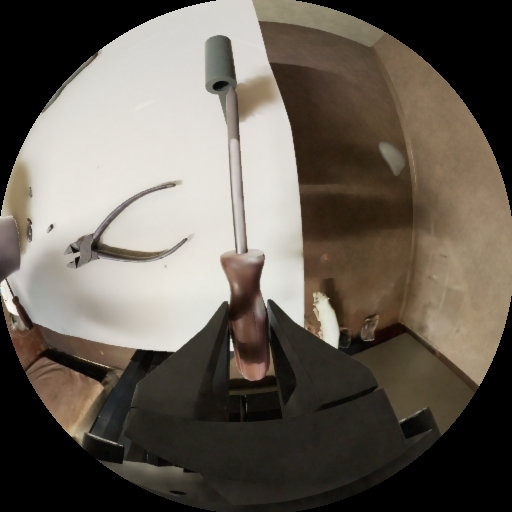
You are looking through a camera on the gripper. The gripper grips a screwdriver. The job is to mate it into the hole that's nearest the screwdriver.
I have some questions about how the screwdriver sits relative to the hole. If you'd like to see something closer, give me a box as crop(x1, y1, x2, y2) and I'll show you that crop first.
crop(180, 40, 280, 140)
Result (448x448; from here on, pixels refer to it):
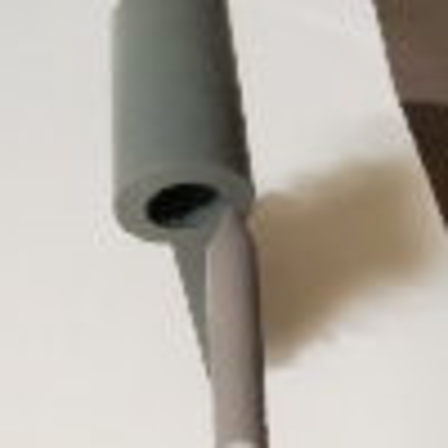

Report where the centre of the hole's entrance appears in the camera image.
(184, 206)

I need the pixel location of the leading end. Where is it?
(231, 209)

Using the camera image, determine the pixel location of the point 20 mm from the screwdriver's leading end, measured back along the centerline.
(235, 321)

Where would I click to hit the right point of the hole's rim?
(225, 201)

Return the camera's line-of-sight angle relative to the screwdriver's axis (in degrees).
49

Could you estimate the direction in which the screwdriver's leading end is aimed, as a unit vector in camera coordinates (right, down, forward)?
[-0.07, -0.97, -0.23]

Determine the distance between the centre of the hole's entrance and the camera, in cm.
11.9 cm

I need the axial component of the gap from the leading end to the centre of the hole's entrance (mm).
0.1

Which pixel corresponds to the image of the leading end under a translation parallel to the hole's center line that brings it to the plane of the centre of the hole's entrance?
(231, 209)

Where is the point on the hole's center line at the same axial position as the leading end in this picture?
(184, 207)

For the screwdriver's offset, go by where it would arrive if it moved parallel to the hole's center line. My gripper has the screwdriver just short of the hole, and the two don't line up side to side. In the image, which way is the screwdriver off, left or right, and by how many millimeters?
Right, 5.8 mm
